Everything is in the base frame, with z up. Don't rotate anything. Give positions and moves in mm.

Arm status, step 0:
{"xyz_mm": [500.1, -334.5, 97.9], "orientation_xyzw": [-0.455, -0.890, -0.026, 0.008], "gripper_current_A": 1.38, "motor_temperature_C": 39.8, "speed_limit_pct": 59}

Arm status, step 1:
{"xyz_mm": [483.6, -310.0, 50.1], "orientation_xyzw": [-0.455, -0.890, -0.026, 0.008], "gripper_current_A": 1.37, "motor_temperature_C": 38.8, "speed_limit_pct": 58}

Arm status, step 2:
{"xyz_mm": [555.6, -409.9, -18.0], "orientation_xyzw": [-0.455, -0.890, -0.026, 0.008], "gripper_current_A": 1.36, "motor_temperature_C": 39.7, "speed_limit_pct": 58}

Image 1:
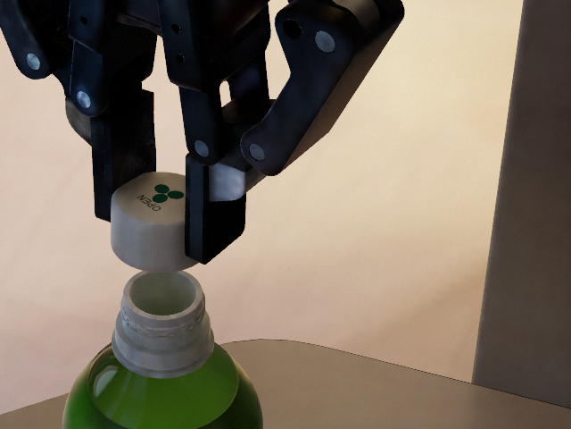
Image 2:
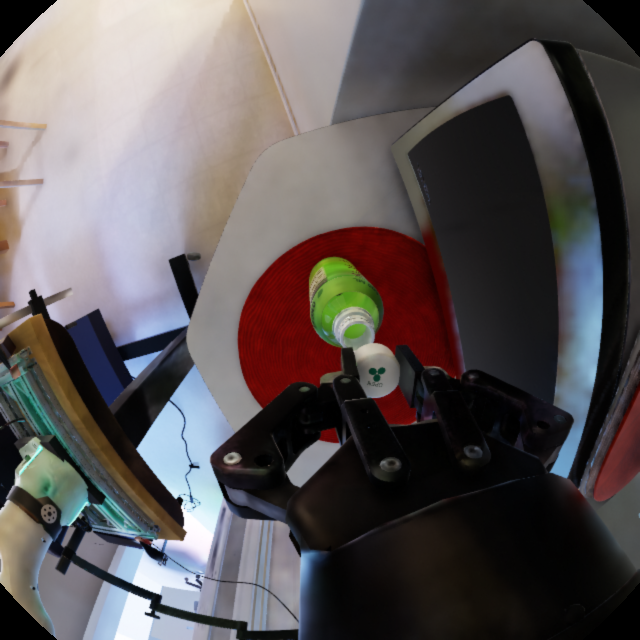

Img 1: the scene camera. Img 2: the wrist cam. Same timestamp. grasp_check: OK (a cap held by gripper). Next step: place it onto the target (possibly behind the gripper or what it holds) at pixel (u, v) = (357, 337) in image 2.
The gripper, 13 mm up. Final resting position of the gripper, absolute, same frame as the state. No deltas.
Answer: [555.6, -409.9, -5.0]
